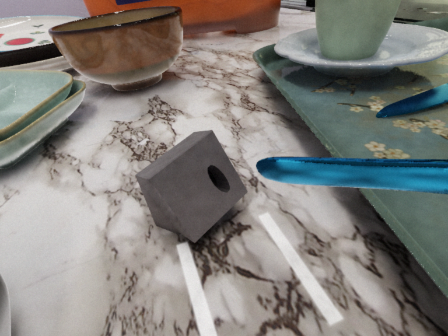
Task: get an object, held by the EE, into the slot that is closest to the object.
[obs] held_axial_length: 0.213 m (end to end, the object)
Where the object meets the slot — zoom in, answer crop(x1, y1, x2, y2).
crop(150, 60, 350, 260)
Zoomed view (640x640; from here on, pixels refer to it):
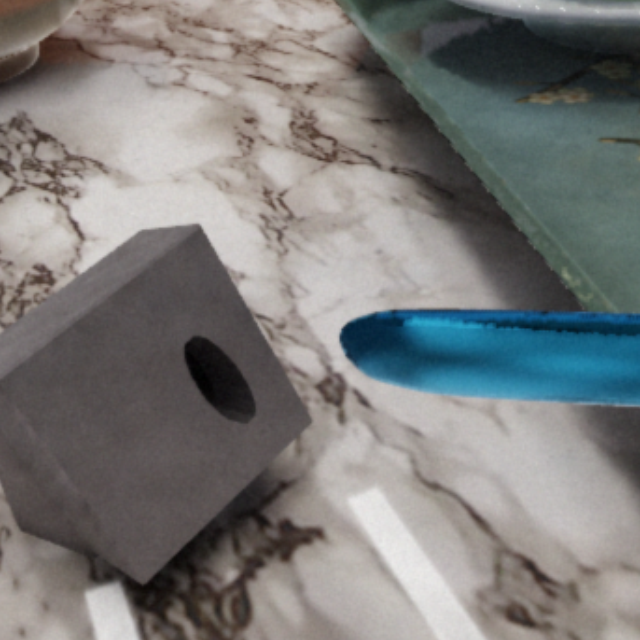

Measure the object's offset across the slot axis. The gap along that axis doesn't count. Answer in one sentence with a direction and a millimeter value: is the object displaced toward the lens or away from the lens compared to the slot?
It is displaced 7.7 mm away from the lens.

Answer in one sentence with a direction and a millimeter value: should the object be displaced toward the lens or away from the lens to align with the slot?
It should be displaced 7.7 mm toward the lens.

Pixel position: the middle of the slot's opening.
(220,381)

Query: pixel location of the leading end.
(347,349)

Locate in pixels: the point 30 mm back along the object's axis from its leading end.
(566,371)

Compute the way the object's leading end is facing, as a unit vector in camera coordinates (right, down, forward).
[-0.55, -0.06, 0.83]

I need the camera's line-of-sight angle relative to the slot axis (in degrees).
32°

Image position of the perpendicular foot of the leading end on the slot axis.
(289,394)

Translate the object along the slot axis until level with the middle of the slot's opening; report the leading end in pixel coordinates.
(275,342)

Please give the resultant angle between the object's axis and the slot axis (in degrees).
1°
